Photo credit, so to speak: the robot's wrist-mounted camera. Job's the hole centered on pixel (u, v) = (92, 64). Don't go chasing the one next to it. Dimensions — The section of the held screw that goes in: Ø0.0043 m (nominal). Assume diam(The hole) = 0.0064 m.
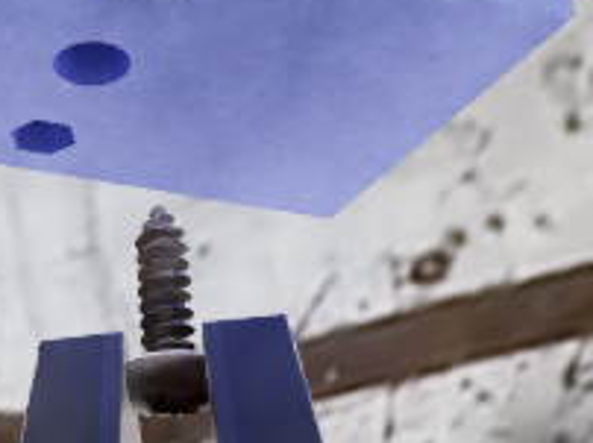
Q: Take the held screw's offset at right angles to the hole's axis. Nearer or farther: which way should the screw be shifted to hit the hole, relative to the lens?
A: Nearer

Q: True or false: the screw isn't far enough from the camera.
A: False
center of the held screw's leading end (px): (158, 208)
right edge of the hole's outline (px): (131, 62)
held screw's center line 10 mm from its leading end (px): (165, 322)
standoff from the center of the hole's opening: 13 mm
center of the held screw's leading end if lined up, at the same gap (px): (97, 202)
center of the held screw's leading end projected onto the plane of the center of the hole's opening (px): (150, 73)
